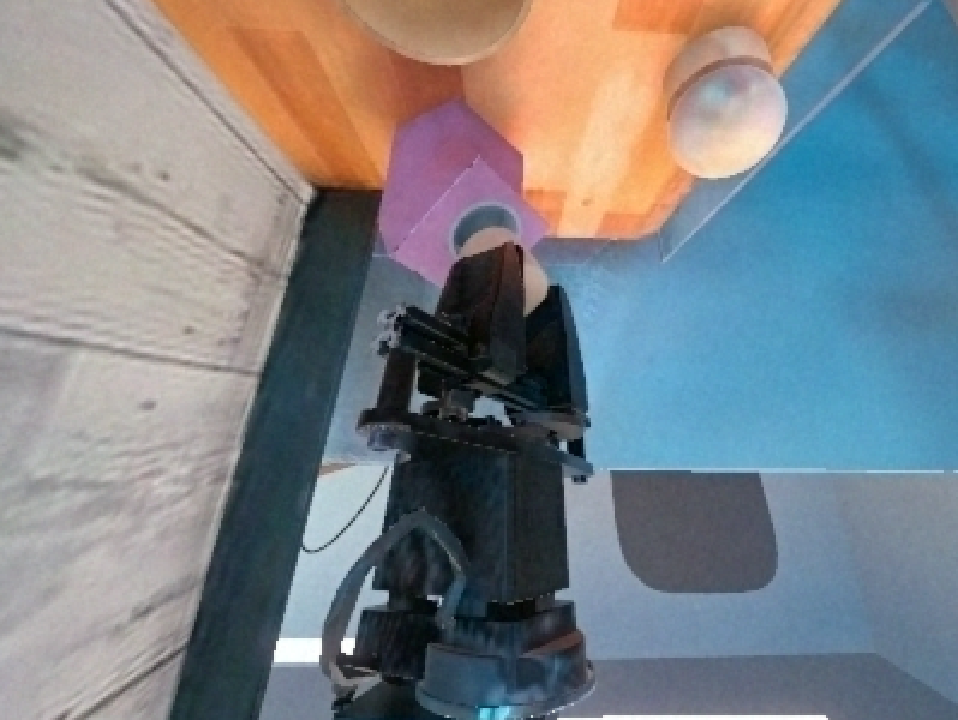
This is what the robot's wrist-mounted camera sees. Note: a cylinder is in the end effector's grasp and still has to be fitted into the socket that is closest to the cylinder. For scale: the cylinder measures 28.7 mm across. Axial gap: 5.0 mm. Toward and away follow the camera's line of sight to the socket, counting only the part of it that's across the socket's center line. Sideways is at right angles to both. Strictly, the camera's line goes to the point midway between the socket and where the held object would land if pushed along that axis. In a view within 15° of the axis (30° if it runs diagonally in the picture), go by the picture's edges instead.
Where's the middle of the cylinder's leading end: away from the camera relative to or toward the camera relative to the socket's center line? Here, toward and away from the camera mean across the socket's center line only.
away
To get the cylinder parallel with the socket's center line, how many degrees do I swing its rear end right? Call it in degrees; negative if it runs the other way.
1
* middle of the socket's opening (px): (486, 237)
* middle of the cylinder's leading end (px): (491, 256)
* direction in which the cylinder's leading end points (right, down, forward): [-0.41, -0.56, 0.72]
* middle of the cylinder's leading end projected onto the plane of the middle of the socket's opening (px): (487, 250)
